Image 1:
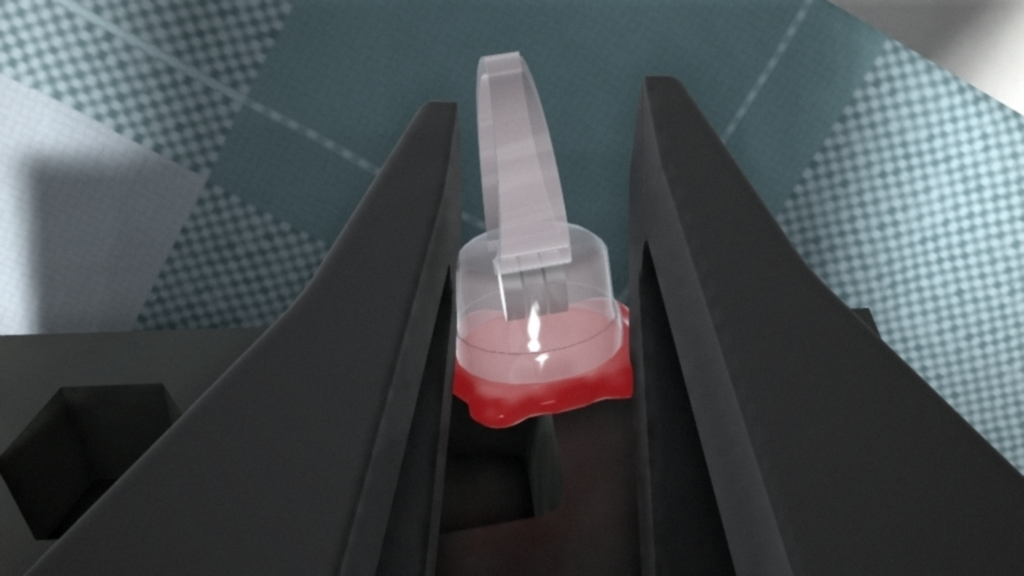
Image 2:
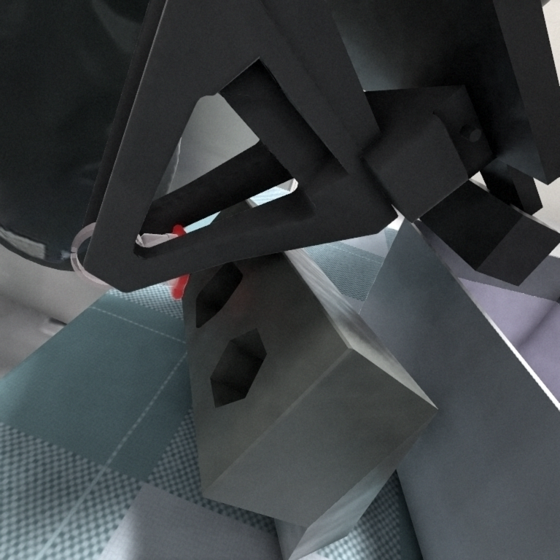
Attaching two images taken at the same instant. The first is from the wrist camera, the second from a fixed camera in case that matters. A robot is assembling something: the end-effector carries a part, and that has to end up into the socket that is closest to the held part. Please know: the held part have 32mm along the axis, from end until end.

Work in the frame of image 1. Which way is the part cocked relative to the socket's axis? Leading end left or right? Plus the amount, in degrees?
Right, 15°
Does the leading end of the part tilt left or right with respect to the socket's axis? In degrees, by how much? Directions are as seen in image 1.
Right, 15°
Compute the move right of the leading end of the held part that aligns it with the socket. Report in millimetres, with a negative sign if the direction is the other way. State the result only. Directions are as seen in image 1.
-7.7
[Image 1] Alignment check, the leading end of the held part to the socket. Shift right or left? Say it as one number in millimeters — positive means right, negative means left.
-7.7
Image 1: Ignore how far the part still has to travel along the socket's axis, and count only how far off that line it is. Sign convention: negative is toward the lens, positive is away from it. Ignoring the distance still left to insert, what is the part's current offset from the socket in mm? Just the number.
1.7
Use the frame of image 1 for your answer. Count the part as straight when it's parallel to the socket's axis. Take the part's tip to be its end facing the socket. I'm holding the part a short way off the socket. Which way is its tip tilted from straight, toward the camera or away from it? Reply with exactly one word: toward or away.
toward
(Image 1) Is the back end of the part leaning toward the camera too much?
No
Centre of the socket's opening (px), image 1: (459, 440)
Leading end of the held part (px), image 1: (545, 371)
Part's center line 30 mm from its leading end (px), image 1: (508, 78)
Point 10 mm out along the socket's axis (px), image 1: (465, 386)
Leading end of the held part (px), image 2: (184, 260)
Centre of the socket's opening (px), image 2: (216, 292)
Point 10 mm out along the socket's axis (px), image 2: (191, 276)
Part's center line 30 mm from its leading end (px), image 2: (79, 252)
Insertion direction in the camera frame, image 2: [0.70, 0.52, 0.50]
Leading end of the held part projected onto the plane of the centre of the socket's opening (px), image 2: (213, 280)
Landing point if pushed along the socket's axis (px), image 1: (531, 438)
